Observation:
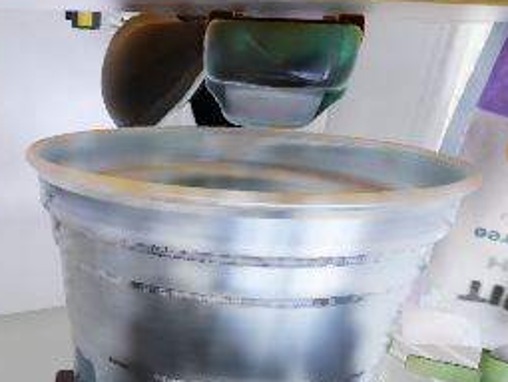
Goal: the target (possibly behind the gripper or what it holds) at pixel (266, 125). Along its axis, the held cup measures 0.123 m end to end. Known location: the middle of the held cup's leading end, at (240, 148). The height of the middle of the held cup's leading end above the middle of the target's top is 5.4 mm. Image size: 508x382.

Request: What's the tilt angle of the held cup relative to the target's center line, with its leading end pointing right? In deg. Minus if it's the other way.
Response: -1
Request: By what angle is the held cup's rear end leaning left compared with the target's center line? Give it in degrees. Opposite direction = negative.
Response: -1
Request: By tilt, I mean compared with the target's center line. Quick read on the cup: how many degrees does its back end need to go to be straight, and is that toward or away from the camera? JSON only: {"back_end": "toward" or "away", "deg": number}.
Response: {"back_end": "away", "deg": 3}
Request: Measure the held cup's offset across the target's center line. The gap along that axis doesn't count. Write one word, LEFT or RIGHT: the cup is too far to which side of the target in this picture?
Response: LEFT
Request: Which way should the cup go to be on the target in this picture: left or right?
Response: right
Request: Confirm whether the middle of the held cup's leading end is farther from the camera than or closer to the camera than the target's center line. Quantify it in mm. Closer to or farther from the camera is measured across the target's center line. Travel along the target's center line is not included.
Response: Can't tell exactly from this view: probably between 8 mm closer and 4 mm farther. I'd look again from closer, or from another side.
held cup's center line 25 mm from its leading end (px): (229, 253)
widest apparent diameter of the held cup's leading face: 458 px
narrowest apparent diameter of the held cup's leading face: 66 px
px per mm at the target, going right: 4.7
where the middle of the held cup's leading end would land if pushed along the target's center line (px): (243, 123)
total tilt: 4°
